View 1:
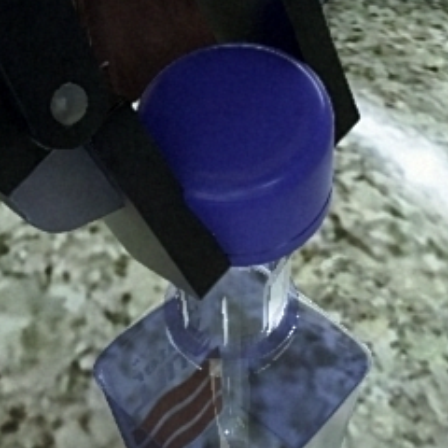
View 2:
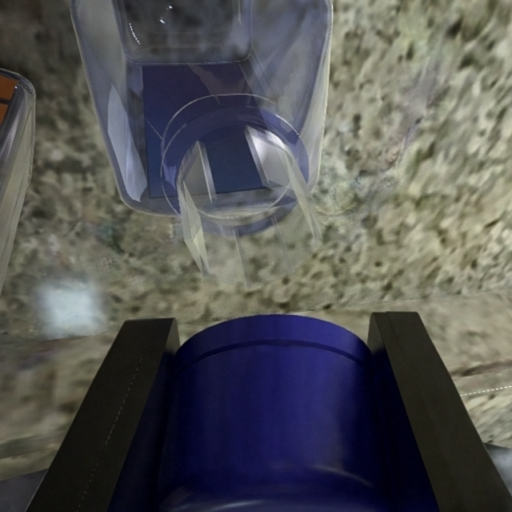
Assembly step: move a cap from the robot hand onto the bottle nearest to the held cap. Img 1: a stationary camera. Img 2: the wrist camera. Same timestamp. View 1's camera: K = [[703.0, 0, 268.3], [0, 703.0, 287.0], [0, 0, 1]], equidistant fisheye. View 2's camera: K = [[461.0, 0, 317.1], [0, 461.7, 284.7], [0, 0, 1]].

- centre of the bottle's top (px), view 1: [230, 247]
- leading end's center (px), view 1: [243, 185]
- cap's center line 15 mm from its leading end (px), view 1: [234, 137]
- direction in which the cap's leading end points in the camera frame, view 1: [0.06, 0.38, 0.92]
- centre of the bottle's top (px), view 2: [257, 240]
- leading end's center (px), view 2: [274, 374]
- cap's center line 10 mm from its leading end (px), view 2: [274, 435]
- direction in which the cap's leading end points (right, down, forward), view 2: [-0.07, -0.76, 0.65]
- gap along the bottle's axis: 26.0 mm
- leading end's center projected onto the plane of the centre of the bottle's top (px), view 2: [246, 264]
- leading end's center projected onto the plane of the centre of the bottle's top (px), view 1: [243, 269]
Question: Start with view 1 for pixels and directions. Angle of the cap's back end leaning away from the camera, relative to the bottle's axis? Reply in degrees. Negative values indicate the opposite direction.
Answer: -11
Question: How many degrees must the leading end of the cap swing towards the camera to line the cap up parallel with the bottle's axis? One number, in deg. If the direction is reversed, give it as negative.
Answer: 11
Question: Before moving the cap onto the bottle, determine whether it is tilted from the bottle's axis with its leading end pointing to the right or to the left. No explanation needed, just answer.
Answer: right
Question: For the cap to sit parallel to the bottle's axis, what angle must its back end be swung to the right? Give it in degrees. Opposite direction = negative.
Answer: 6
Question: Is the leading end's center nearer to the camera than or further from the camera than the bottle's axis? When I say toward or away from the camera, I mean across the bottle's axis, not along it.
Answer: nearer
